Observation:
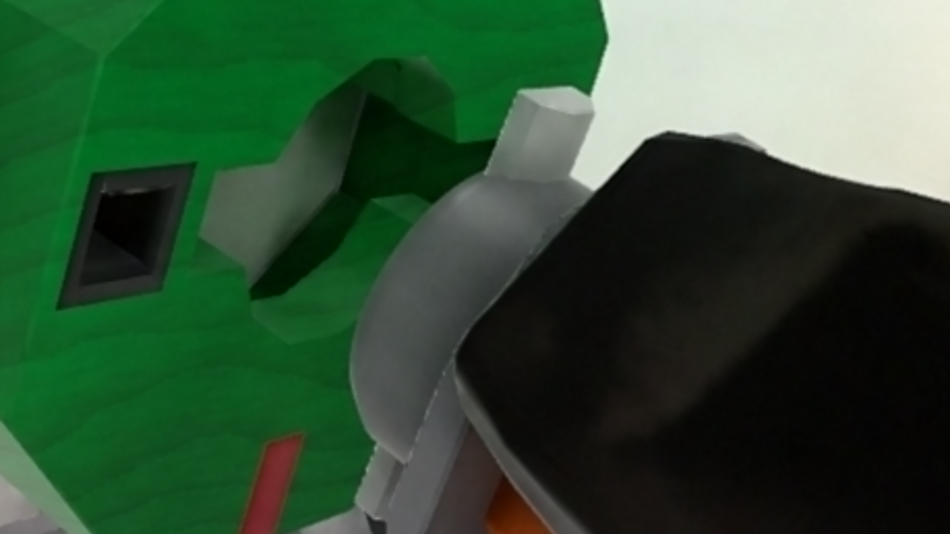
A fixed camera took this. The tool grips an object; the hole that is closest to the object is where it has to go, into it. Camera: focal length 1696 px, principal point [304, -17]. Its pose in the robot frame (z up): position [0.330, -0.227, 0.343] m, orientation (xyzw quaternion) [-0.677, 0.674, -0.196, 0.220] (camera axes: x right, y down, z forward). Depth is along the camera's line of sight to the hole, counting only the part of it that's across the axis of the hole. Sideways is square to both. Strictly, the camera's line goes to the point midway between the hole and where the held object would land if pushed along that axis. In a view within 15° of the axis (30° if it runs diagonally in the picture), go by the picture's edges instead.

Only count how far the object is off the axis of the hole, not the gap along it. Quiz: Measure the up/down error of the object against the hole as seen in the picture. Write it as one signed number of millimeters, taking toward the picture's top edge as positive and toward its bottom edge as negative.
-2.4 mm

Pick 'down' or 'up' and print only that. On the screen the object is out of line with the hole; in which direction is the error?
down

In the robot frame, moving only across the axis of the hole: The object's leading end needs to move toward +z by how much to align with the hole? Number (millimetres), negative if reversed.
-3.4

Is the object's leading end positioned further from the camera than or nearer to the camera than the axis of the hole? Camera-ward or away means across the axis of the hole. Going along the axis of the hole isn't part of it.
nearer

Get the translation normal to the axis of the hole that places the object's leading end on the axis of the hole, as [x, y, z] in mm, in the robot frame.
[2.6, -3.4, -3.4]

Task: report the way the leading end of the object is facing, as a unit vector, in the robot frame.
[0.67, 0.70, -0.24]

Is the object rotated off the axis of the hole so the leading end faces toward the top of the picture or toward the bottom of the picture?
up

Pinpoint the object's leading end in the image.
[449, 289]

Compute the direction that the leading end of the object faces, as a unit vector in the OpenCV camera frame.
[-0.68, -0.42, 0.60]

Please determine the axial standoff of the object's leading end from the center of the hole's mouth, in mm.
14.0

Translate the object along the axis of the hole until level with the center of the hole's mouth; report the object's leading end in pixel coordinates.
[313, 210]

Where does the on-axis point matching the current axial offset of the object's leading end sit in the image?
[490, 277]
